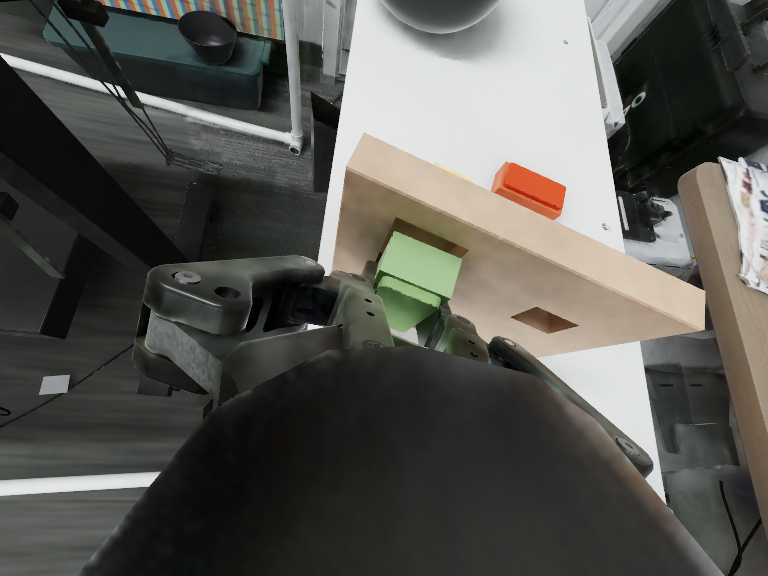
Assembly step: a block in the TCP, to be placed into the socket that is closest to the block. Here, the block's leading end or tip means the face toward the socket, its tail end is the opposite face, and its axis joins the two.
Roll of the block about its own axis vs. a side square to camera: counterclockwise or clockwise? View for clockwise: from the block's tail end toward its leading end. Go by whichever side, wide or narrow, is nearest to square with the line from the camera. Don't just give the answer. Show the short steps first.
Across its leading end, its midline runs from [380, 259] to [436, 282]
Square to the camera, that would run from [379, 261] to [438, 281]
So it's rolled about 8° clockwise
Answer: Clockwise
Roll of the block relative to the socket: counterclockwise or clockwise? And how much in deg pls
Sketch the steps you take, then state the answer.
Across its leading end, its midline runs from [380, 259] to [436, 282]
Matched to the socket, that would run from [380, 259] to [437, 282]
So it's rolled about 0°
Answer: 0°
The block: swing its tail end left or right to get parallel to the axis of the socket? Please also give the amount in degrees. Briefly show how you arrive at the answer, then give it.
Leading end at [408, 271]
20 mm back along its center line: [396, 306]
If it were straight, that would be at [395, 305]
The difference has a component of 1.3 px right
At about 2.04 px/mm, that's 1.3 / 2.04 = 0.6 mm
Its tail end leans asin(0.6 / 20) = 2° that way, so its leading end points left
Answer: 2° left
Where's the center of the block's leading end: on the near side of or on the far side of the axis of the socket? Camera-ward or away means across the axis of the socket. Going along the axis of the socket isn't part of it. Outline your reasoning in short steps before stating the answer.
Leading end at [408, 271], socket at [411, 262]
Gap along the axis ≈ 1.7 mm
Pushed straight in, it lands at [409, 268]
Its miss has a component of 5.4 px to the far side
Scale that way ≈ 0.86 px/mm
Offset = 5.4 / 0.86 = 6.3 mm
Answer: Far side
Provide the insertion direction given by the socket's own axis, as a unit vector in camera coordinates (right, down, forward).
[0.35, -0.87, 0.35]
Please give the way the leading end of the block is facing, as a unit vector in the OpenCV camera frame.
[0.32, -0.88, 0.35]
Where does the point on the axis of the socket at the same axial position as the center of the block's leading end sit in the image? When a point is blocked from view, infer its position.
[410, 265]
